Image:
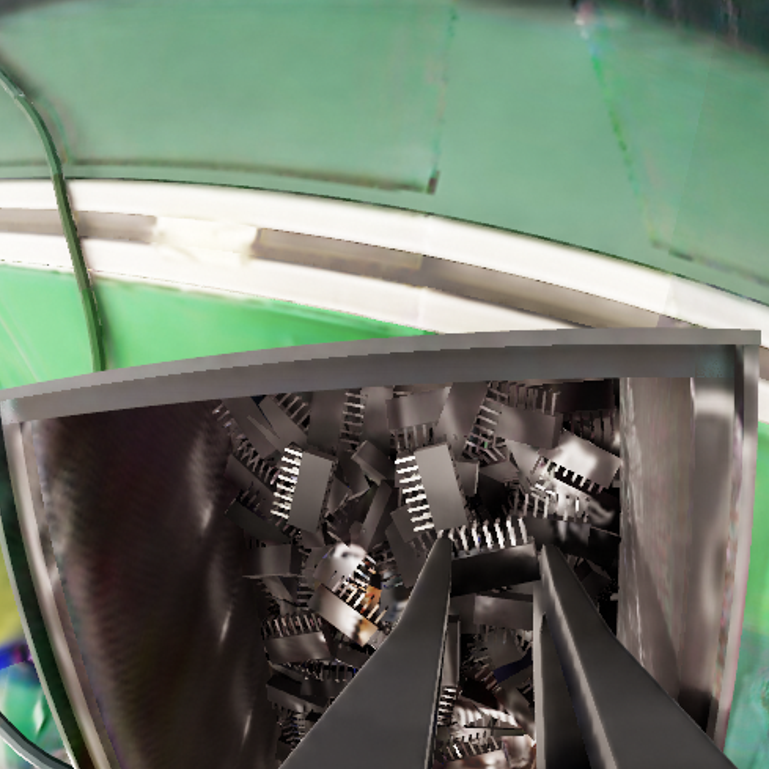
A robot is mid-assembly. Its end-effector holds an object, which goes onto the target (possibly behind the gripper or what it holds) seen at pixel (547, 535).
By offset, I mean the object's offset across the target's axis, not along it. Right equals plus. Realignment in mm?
13.3 mm

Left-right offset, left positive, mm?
13.3 mm

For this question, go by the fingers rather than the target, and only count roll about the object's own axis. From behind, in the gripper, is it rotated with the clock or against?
against

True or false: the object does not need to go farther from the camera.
False

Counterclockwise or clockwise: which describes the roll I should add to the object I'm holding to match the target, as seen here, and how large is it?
Clockwise, 20°.

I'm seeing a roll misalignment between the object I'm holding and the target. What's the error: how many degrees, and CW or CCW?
20° CCW
